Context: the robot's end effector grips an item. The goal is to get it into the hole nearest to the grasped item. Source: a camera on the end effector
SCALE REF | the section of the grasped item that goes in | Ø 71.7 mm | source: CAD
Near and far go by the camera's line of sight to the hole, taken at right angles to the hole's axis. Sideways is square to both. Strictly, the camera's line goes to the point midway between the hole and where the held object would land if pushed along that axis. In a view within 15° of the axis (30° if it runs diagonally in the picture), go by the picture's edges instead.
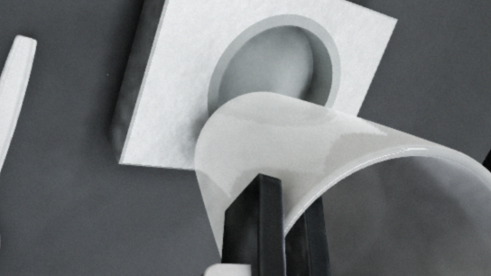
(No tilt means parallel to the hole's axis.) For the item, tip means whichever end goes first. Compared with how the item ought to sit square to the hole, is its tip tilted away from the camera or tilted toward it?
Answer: Away from the camera

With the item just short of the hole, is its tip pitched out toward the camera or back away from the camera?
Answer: Back away from the camera

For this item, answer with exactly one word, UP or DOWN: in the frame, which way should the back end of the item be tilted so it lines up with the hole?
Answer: DOWN

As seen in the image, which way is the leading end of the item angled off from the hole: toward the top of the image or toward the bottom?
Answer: bottom
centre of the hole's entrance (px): (278, 90)
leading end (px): (257, 155)
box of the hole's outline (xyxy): [217, 25, 332, 149]
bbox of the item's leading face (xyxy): [194, 91, 317, 215]
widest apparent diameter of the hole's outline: 132 px
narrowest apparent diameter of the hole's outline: 104 px
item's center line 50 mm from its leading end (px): (292, 189)
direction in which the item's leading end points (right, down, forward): [-0.27, -0.21, 0.94]
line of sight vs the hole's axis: 38°
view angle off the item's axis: 25°
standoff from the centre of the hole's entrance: 18.2 mm
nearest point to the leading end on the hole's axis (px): (295, 102)
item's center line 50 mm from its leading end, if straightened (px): (310, 207)
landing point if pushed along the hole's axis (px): (242, 140)
